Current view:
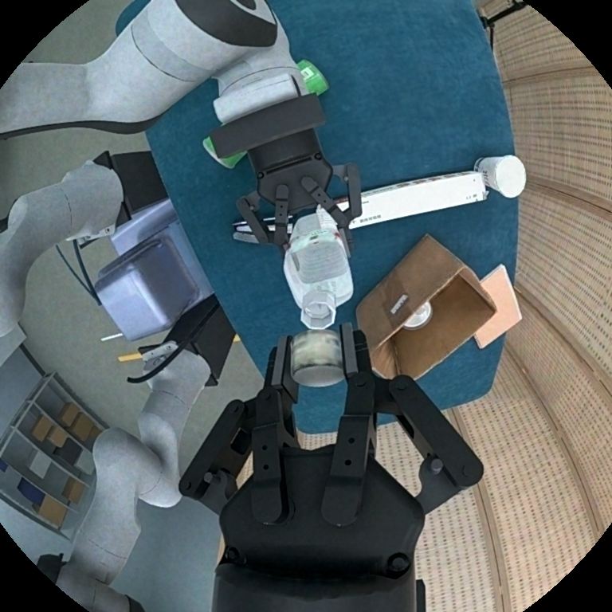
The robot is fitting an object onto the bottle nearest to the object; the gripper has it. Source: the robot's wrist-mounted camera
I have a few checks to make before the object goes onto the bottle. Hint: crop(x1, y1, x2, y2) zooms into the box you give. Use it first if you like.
crop(240, 250, 400, 410)
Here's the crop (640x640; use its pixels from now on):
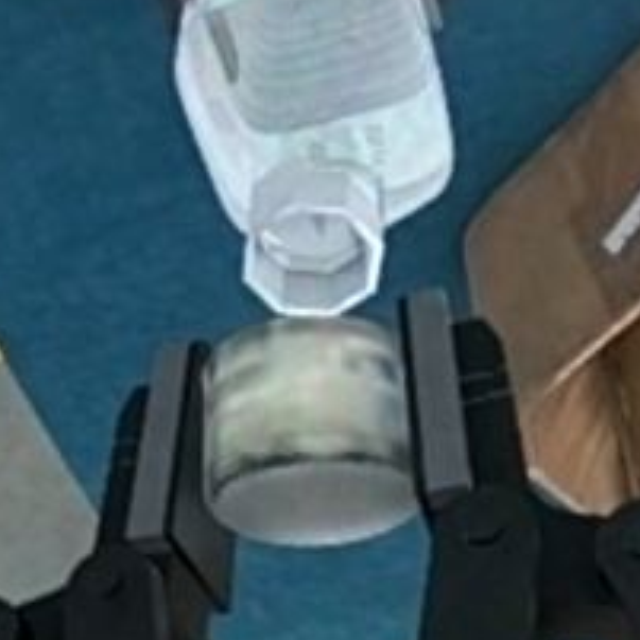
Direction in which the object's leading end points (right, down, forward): [-0.02, -0.76, 0.65]
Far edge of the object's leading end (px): (310, 429)
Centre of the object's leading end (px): (311, 376)
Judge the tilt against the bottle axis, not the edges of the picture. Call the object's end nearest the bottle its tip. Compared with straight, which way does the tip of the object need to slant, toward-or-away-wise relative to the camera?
Away from the camera
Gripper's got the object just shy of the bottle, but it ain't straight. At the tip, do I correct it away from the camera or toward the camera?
Away
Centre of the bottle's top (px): (312, 262)
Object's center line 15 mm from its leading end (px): (316, 465)
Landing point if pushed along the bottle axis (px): (310, 234)
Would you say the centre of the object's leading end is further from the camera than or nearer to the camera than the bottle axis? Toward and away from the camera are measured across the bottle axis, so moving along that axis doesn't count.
Nearer
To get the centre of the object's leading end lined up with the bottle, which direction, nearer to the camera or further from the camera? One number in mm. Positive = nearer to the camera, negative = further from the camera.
-6
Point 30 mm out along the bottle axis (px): (312, 369)
